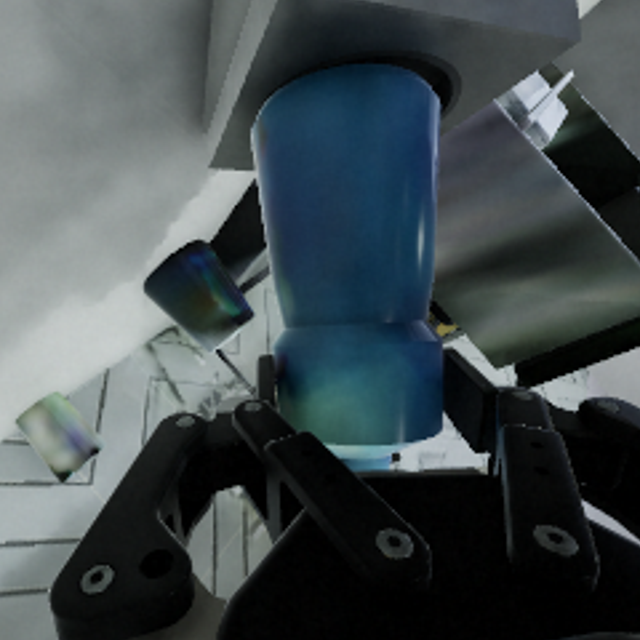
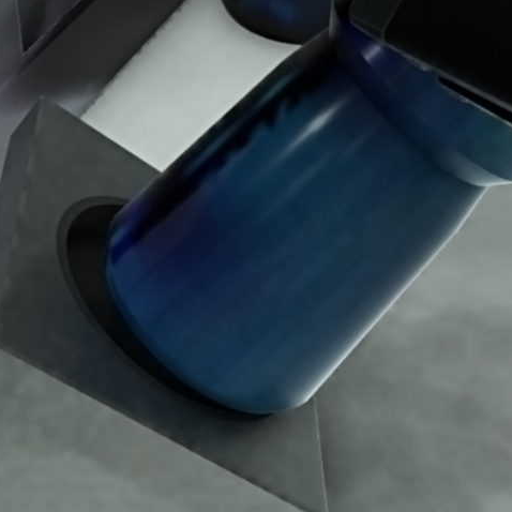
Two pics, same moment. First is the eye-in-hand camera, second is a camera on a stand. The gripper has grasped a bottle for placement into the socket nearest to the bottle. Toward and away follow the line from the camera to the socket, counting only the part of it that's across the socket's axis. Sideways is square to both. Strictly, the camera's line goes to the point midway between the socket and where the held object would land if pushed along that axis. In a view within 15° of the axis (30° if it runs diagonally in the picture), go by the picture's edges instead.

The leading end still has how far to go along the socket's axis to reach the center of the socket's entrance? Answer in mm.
2.1 mm
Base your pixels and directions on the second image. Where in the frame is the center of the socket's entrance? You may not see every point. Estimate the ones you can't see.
[178, 304]
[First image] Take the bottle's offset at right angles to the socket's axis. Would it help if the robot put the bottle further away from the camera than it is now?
Yes
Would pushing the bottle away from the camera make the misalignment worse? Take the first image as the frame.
No
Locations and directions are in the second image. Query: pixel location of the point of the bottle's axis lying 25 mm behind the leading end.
[261, 257]
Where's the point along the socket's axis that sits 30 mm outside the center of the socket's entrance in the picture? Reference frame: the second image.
[247, 232]
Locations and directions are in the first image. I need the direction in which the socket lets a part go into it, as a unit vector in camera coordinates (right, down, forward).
[-0.06, -1.00, 0.04]
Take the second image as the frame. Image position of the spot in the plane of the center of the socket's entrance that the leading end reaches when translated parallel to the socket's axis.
[199, 321]
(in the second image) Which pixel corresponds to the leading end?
[204, 316]
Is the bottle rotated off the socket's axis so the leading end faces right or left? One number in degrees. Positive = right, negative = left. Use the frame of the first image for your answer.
0.5
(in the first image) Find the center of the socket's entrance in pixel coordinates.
[354, 116]
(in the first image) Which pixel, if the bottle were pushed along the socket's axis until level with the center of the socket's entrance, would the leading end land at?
[340, 111]
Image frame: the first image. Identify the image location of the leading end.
[341, 117]
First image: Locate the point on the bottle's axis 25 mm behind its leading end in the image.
[344, 178]
